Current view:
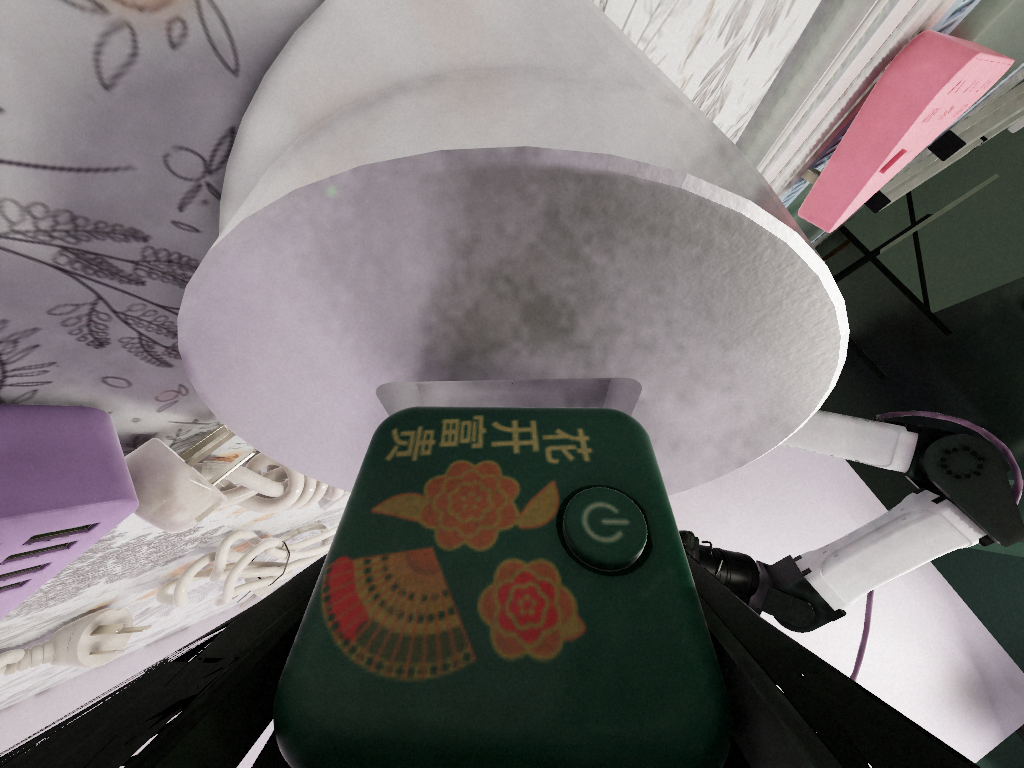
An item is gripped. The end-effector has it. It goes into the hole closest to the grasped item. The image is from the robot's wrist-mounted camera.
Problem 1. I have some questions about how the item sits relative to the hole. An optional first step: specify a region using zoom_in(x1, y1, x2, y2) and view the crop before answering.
zoom_in(130, 148, 750, 768)
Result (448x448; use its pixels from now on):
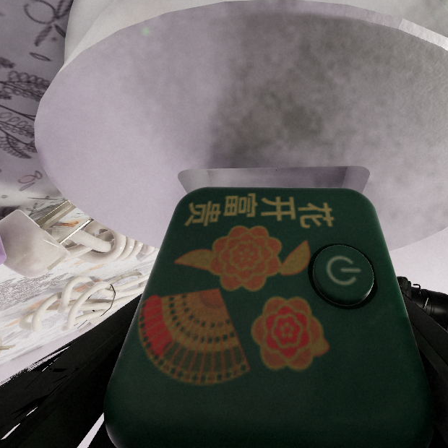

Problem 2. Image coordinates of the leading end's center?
(276, 235)

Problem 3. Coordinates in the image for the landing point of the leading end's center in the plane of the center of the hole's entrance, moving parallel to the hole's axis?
(277, 213)

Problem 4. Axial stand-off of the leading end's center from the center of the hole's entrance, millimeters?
8.7 mm

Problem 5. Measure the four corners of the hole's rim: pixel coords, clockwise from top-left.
(172, 169), (374, 165), (342, 239), (216, 240)

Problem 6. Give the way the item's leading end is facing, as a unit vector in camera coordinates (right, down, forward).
[0.03, -0.68, 0.73]

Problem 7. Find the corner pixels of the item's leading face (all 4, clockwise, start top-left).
(194, 182), (357, 184), (334, 272), (222, 270)

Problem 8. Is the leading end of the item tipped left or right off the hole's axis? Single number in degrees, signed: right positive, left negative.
1.4

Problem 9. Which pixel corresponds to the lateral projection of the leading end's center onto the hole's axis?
(275, 234)

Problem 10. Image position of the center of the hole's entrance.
(276, 212)

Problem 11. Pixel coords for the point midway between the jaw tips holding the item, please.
(275, 290)

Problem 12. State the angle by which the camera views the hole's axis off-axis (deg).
64.2 deg

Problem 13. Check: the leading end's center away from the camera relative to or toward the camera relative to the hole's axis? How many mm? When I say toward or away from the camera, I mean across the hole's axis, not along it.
away, 1.2 mm

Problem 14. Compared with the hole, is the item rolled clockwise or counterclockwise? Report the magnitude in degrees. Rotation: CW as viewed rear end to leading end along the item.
clockwise, 1.1 deg

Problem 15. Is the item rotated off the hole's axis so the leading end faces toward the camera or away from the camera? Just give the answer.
away

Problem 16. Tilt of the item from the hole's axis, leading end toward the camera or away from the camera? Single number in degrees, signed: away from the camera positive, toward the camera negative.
12.7

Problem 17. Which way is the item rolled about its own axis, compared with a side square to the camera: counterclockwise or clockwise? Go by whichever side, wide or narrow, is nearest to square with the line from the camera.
counterclockwise

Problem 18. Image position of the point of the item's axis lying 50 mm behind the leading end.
(271, 417)

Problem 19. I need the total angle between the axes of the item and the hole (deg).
12.8 deg
